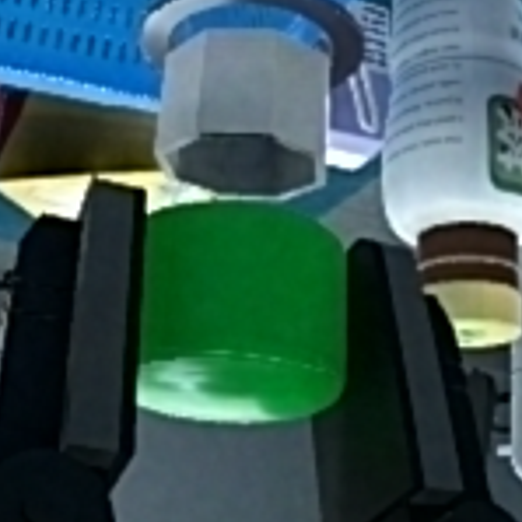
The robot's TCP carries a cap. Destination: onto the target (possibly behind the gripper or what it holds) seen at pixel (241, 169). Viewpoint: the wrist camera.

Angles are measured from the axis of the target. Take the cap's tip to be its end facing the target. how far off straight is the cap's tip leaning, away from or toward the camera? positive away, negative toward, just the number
+9°
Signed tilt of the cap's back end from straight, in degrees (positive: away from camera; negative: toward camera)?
-9°
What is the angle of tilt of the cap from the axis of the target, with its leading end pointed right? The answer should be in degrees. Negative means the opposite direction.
-1
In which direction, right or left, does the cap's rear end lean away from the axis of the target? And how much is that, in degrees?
right, 1°
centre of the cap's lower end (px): (231, 257)
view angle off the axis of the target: 67°
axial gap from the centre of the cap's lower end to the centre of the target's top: 13.6 mm
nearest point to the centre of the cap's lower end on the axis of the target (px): (234, 261)
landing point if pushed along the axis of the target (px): (239, 164)
